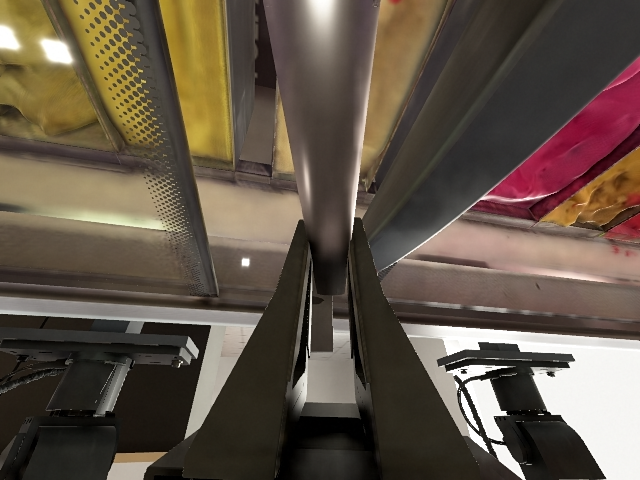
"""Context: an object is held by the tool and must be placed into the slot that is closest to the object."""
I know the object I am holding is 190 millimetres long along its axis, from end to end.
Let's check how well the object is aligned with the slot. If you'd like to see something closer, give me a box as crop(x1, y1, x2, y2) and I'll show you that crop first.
crop(250, 220, 390, 360)
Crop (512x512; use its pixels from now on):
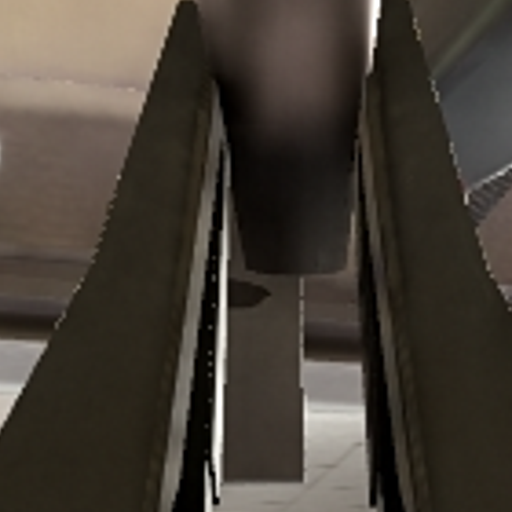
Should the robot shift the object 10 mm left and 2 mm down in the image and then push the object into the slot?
No. Tilt the object's back end 14 degrees right and 8 degrees down in the image, pivoting on its leading end. Then make that move, and slide it straight in.
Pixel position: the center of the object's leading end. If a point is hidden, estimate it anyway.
[295, 267]
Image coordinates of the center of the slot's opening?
[220, 292]
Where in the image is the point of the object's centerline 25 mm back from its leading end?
[293, 212]
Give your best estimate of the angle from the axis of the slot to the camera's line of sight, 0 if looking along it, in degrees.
12
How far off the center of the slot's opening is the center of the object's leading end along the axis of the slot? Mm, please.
Can't tell exactly from nearly end-on: probably 11 to 29 mm. A side view would settle it.
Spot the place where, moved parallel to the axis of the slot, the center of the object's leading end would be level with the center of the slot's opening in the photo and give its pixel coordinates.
[274, 282]
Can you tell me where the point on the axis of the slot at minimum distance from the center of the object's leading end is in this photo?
[236, 278]
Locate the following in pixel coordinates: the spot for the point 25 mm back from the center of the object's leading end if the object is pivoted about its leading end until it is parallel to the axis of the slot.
[337, 236]
